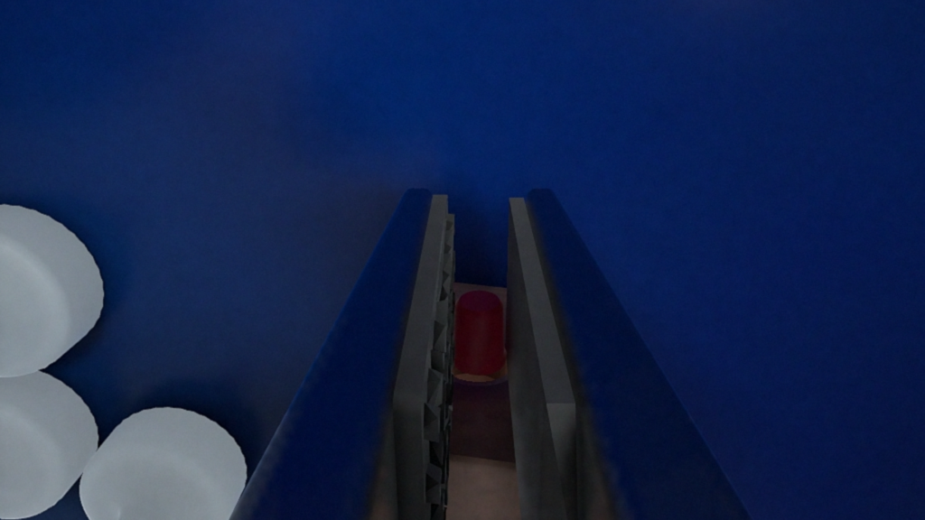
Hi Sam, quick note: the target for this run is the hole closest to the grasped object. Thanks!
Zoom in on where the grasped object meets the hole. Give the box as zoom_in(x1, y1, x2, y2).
zoom_in(320, 240, 560, 480)
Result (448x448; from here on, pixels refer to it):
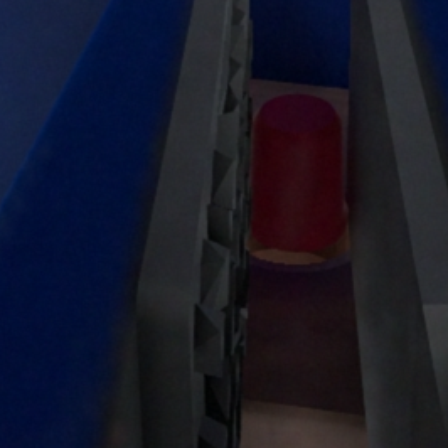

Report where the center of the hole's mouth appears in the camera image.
[290, 226]

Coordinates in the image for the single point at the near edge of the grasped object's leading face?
[294, 252]

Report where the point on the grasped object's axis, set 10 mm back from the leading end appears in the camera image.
[297, 112]

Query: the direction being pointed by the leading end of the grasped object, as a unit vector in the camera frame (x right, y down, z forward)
[0.00, 0.89, 0.45]

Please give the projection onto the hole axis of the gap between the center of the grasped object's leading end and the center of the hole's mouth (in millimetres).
5.4

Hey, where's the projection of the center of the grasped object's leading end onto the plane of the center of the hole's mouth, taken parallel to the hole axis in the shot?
[291, 278]

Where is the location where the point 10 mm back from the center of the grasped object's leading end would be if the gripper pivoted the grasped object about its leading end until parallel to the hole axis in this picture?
[305, 108]

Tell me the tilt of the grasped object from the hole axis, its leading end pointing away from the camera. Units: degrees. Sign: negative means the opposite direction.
+4.7

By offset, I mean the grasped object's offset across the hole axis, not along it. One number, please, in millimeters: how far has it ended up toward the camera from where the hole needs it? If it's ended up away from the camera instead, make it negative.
+7.9 mm

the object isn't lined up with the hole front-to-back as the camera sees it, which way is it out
forward, toward the camera

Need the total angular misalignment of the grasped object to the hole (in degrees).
5.7

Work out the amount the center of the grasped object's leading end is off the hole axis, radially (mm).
7.9
